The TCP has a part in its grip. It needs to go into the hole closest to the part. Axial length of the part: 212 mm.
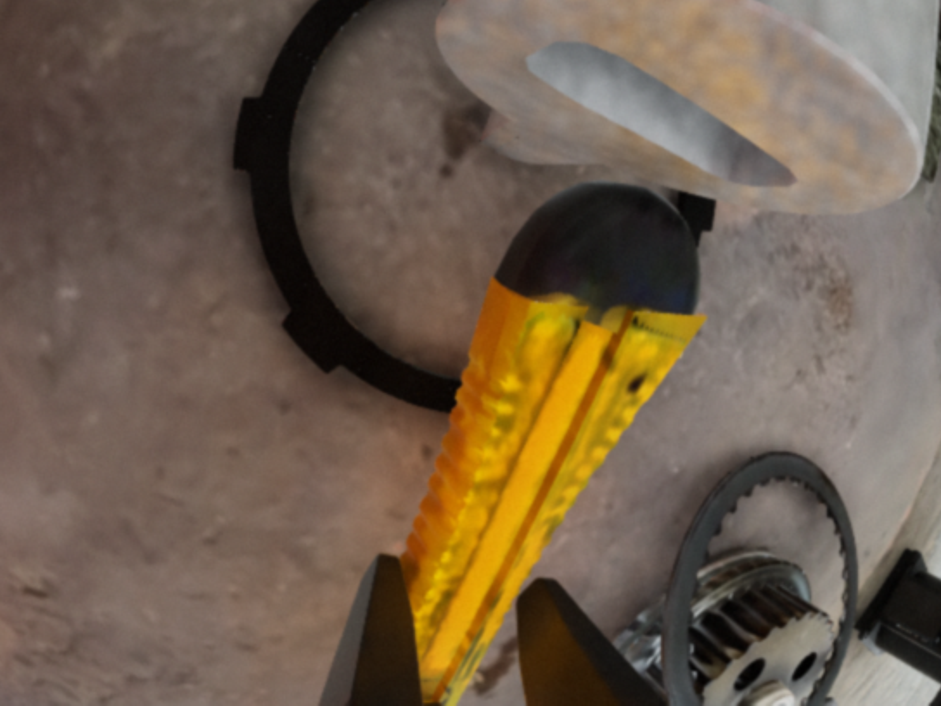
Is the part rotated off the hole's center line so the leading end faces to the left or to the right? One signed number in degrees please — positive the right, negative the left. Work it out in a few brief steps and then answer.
Leading end at (651,194)
50 mm back along its center line: (537,447)
If it were straight, that would be at (562,459)
The difference has a component of 27.3 px to the left
At about 5.55 px/mm, that's 27.3 / 5.55 = 4.9 mm
Its rear end leans asin(4.9 / 50) = 6° that way, so its leading end points to the right
So: +6

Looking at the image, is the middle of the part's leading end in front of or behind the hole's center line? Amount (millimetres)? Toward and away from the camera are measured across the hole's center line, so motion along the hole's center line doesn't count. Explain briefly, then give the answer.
Leading end at (651,194), hole at (670,125)
Gap along the axis ≈ 4.5 mm
Pushed straight in, it lands at (658,171)
Its miss has a component of 46.8 px away from the viewer
Scale that way ≈ 1.91 px/mm
Offset = 46.8 / 1.91 = 24.5 mm
So: behind, 24.5 mm

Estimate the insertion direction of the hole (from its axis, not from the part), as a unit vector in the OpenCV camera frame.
[0.32, -0.95, 0.01]

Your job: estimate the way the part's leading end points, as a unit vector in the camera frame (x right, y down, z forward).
[0.41, -0.91, -0.02]

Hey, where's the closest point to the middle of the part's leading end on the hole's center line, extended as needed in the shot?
(661,154)

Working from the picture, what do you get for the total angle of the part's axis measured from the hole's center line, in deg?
6°
